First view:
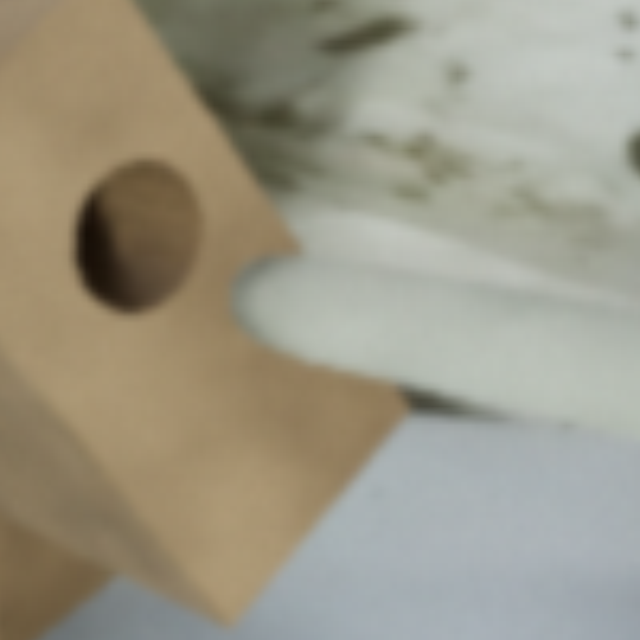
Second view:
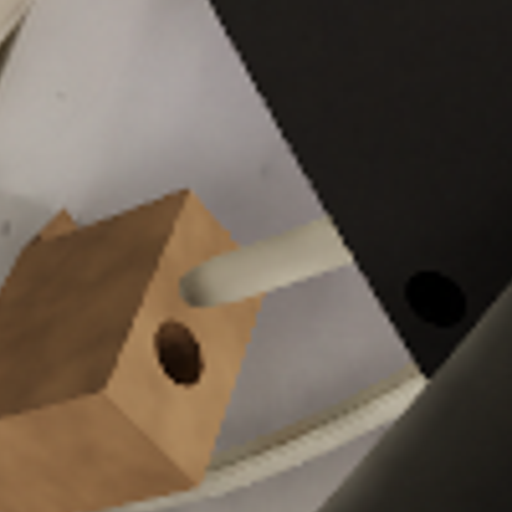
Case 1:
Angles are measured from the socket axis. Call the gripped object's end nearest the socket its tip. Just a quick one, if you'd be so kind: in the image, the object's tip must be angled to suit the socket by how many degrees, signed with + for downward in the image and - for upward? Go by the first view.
-3°
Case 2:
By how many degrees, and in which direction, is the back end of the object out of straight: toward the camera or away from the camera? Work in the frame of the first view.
2°, toward the camera
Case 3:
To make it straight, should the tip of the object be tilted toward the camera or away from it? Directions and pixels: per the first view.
The tip should be tilted 2° toward the camera.
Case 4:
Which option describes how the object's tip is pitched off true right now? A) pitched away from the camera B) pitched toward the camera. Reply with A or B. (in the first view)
A
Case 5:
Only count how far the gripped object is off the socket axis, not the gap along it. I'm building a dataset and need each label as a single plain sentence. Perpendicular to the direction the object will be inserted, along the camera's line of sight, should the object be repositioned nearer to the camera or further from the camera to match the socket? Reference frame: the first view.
It should be repositioned nearer to the camera.
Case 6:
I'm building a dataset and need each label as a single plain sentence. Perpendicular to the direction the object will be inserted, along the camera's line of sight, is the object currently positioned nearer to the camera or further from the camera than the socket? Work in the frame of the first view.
It is positioned further from the camera.
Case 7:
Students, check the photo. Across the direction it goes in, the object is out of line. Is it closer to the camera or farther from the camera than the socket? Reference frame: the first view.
Farther
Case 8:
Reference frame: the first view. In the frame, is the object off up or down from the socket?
down
